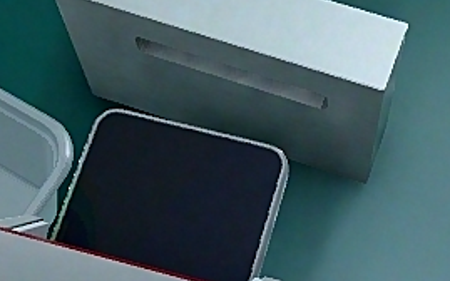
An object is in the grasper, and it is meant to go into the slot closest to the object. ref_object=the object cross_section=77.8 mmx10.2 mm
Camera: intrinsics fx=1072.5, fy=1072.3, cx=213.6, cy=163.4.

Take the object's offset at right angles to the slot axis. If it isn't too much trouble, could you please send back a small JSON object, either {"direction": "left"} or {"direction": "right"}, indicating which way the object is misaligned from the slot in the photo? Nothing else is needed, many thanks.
{"direction": "left"}
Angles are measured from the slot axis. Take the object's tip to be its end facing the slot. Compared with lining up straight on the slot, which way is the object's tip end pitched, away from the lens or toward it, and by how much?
Away from the lens, 4°
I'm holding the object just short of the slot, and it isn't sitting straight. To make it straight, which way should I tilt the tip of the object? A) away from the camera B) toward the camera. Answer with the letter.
B
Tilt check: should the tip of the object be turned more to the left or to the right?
right
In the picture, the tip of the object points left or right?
left
